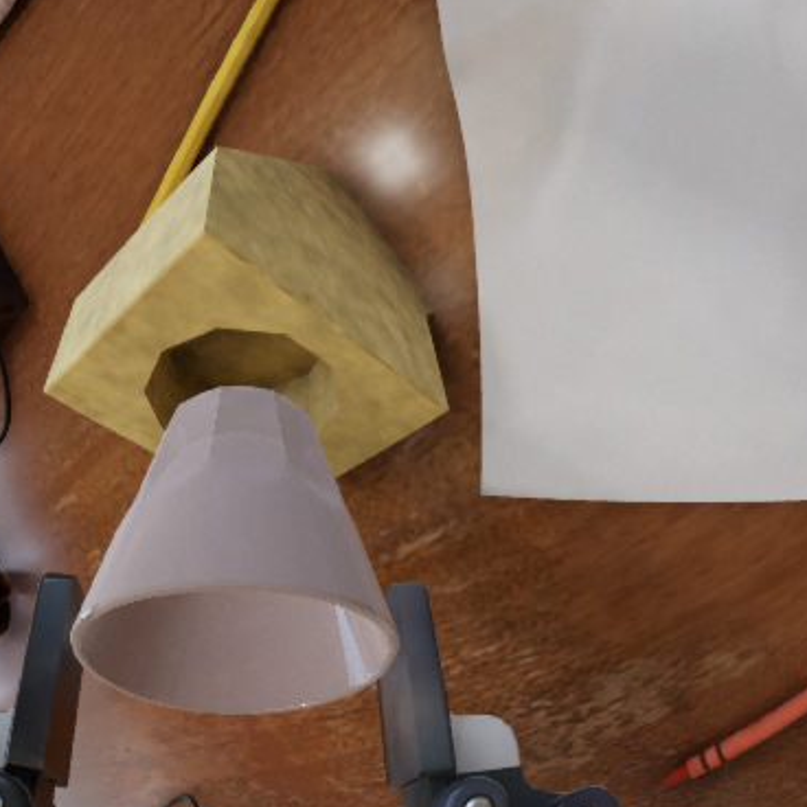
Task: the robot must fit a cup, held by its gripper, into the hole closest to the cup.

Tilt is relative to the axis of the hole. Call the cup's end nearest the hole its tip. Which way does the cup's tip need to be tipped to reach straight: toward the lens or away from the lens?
Toward the lens, by 5.4°.

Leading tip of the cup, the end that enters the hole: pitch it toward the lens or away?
Toward the lens

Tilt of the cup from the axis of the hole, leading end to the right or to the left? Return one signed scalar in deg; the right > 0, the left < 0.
-1.4

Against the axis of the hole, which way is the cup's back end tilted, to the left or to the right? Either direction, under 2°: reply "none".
none

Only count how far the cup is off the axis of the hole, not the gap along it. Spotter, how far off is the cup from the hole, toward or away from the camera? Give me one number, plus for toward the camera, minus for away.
-2.0 mm

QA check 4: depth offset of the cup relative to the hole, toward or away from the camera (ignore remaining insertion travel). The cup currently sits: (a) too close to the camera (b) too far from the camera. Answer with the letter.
b

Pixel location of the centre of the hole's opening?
[241, 399]

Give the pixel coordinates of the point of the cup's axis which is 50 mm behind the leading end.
[235, 630]

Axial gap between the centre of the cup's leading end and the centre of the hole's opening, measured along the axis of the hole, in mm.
10.4 mm

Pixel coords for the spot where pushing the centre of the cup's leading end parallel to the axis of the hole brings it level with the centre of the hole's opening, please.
[241, 405]

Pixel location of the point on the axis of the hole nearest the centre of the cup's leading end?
[239, 433]

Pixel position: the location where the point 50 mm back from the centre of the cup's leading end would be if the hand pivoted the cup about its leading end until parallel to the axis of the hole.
[228, 639]
